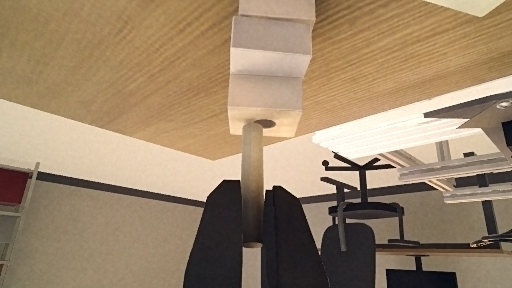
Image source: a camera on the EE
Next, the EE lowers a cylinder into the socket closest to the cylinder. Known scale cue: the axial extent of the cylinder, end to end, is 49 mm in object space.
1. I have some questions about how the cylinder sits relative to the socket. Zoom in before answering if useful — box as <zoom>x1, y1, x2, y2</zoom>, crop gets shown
<zoom>200, 90, 310, 200</zoom>
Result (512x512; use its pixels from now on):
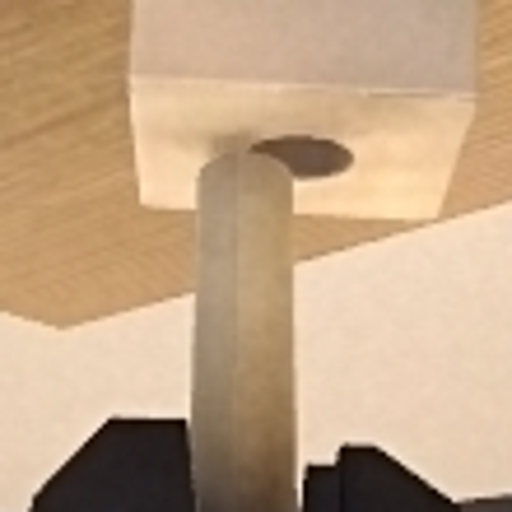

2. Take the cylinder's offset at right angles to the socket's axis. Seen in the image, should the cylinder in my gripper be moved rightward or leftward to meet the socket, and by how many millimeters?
Rightward, 5 mm

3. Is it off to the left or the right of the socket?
left

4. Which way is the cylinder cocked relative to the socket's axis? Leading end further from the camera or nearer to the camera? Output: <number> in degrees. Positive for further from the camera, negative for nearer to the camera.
12.3

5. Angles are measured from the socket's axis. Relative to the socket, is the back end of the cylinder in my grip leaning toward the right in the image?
Yes
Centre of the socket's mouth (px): (299, 159)
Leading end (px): (244, 179)
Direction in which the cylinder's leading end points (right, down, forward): [0.00, -0.85, 0.53]
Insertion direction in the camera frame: [0.04, -0.94, 0.34]
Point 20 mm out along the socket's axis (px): (292, 369)
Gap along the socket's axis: 2 mm
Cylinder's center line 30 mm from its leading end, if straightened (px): (229, 507)
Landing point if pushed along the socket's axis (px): (245, 155)
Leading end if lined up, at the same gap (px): (298, 183)
